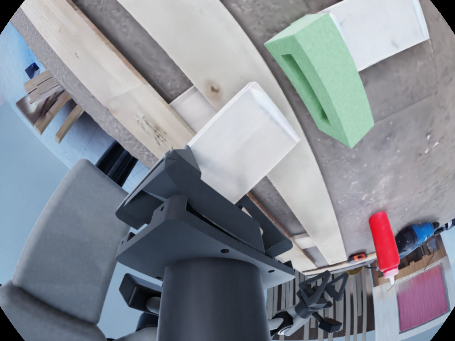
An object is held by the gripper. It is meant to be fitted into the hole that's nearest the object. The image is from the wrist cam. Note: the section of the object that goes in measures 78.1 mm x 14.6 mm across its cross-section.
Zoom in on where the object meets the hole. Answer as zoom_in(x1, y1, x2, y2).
zoom_in(160, 0, 380, 220)
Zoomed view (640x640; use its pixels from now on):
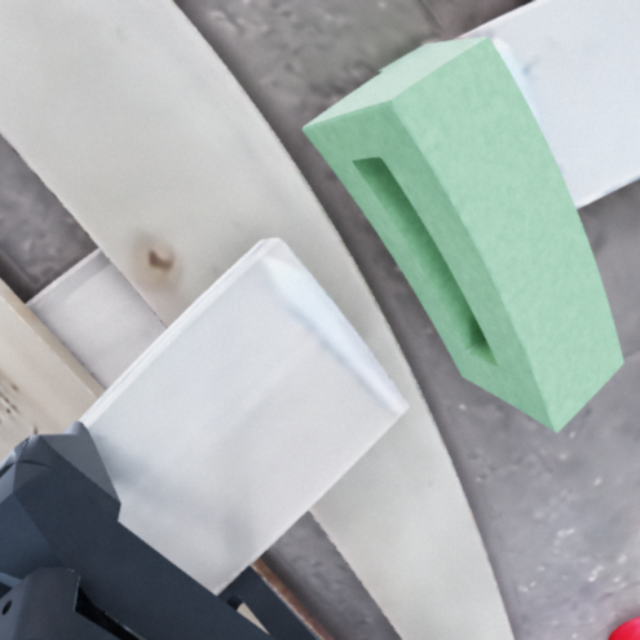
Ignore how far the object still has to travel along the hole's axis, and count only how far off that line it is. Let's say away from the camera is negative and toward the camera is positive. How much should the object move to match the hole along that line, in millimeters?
+17.3 mm
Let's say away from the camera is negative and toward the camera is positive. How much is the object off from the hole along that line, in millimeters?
-17.3 mm
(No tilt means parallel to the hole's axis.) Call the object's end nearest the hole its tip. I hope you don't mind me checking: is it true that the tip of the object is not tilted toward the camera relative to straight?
Yes
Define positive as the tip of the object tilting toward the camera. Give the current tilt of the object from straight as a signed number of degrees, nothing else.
-6.4
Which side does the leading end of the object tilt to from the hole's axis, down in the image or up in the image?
up
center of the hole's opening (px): (434,266)
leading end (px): (345,324)
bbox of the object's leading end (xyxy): [265, 234, 411, 406]
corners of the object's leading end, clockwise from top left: (265,237), (284,234), (411,406), (389,397)
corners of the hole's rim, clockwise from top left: (351,160), (380,156), (499,368), (468,352)
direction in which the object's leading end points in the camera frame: [0.70, -0.71, -0.11]
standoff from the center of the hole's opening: 3.20 cm
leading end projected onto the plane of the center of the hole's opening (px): (410,268)
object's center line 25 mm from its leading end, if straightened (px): (290,371)
